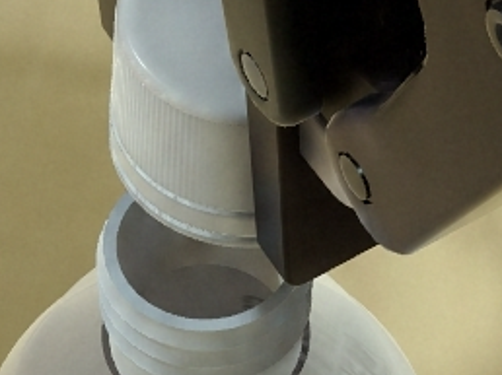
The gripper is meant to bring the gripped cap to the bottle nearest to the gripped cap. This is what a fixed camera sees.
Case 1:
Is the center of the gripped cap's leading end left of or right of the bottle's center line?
Right
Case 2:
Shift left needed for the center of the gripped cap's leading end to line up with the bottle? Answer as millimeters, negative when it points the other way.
+4.9
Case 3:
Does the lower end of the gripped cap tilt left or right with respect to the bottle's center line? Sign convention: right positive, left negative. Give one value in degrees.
0
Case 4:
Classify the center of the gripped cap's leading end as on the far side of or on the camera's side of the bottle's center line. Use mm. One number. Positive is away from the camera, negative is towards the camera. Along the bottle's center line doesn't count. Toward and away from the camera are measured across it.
+5.5
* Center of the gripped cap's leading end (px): [247, 134]
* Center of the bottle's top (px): [205, 243]
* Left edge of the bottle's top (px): [101, 243]
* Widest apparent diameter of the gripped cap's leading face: 275 px
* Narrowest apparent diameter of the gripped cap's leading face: 222 px
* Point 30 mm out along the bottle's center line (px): [204, 95]
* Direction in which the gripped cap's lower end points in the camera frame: [-0.06, 0.55, 0.83]
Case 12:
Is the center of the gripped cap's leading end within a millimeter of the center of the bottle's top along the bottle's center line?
No
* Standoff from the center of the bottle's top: 15.2 mm
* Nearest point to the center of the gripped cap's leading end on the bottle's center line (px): [205, 171]
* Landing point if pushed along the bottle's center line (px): [246, 207]
